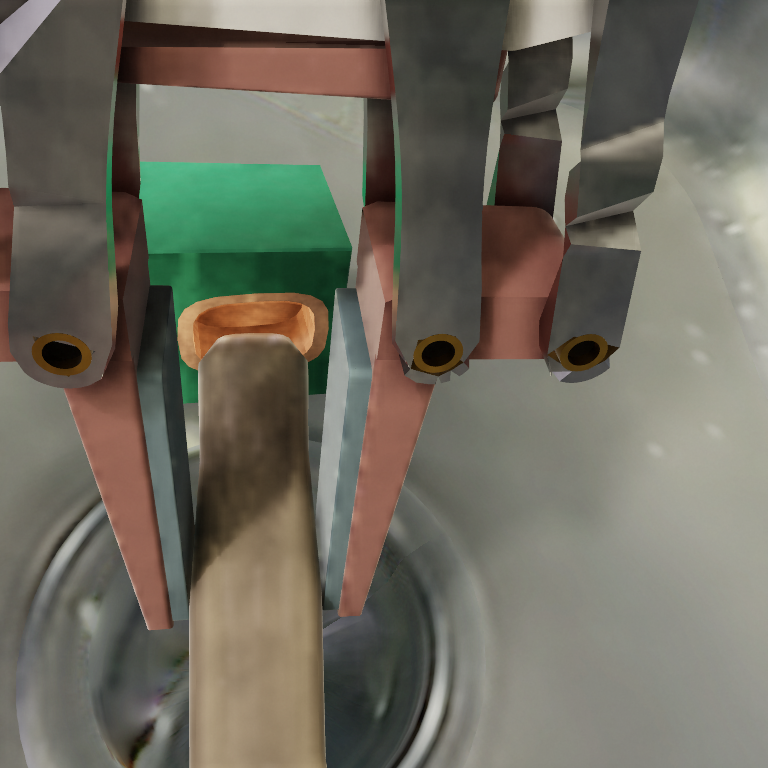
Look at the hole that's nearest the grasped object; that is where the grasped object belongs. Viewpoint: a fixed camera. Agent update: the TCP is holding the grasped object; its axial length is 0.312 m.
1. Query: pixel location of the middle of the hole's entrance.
[255, 334]

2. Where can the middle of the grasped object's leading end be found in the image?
[254, 348]

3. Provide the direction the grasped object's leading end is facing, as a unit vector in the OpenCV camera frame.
[-0.13, -0.72, 0.68]

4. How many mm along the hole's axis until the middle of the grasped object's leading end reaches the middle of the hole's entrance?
1.5 mm

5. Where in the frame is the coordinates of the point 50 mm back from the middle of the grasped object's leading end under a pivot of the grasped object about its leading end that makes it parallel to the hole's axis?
[287, 519]

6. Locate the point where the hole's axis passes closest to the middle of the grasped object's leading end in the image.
[255, 338]

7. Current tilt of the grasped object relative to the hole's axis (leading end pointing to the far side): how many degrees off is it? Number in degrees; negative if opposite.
-1.8

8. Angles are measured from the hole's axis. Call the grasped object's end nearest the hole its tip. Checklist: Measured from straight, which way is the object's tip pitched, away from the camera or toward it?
The tip is pitched 1.8° toward the camera.

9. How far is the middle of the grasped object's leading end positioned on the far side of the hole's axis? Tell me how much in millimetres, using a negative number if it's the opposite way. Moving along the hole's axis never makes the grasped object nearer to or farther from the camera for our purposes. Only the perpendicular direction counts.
2.8

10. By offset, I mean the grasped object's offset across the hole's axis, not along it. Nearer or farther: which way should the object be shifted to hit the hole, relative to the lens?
Nearer
